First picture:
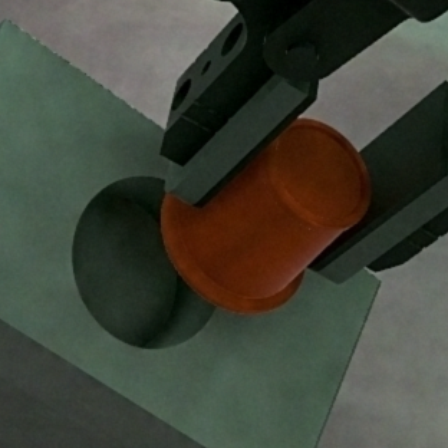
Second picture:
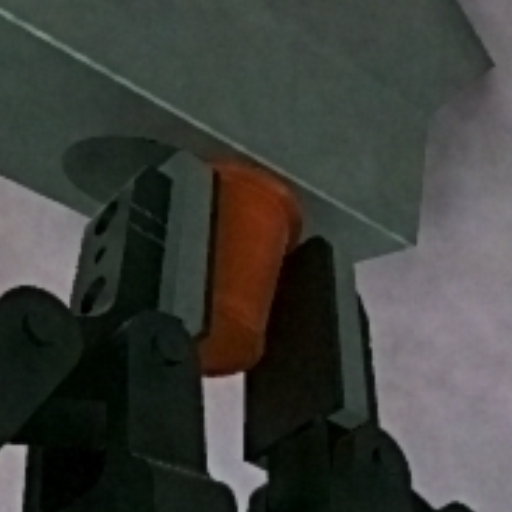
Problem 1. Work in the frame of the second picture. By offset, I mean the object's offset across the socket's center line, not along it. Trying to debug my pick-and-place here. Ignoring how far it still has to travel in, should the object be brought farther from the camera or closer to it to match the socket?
Farther

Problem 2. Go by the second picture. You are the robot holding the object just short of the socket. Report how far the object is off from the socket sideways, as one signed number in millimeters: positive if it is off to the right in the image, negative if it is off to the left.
+14.9 mm

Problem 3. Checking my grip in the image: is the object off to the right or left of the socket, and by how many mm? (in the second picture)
Right, 14.9 mm

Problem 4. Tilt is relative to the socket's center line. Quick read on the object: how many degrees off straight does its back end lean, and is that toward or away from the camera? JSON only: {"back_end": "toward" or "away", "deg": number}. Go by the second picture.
{"back_end": "toward", "deg": 15}

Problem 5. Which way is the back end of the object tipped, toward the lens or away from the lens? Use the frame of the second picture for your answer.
Toward the lens
